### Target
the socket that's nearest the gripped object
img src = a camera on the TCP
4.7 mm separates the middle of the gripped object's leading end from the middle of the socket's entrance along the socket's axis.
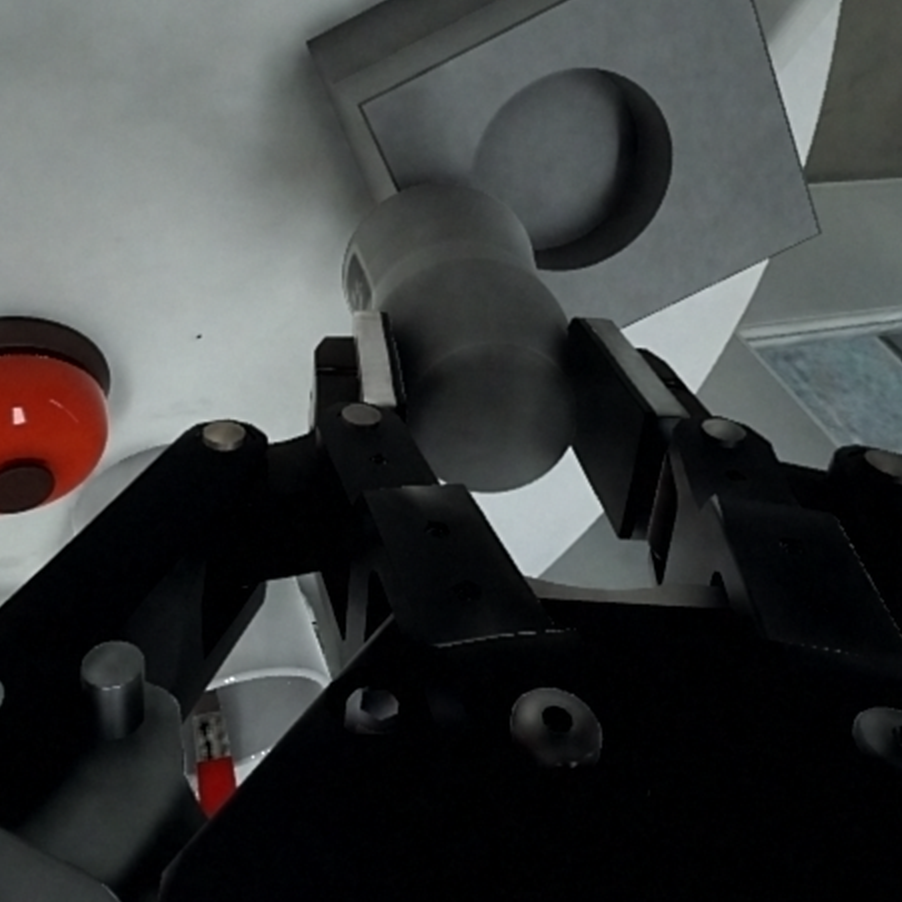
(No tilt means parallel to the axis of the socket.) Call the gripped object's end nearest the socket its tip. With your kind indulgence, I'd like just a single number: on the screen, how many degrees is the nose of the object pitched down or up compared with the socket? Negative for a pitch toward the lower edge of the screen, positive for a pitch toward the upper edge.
+2°
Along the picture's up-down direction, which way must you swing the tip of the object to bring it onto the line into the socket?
Downward
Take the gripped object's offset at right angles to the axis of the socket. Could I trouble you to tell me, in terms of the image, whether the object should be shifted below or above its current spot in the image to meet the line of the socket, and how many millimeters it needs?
Above, 23 mm
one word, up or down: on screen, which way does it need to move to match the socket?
up
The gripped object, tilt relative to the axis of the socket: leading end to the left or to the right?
right
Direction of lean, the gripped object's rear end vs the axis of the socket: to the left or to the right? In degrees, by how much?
7° left
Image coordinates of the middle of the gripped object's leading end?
[437, 274]
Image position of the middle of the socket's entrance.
[572, 173]
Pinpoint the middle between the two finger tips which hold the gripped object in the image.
[472, 366]
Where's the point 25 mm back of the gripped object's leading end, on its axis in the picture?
[453, 317]
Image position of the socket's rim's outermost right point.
[671, 171]
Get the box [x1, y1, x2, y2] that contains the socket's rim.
[470, 68, 672, 271]
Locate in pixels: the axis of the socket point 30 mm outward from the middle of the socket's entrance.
[631, 205]
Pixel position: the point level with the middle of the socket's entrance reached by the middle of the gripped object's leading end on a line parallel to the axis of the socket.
[432, 267]
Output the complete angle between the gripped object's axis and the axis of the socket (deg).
8
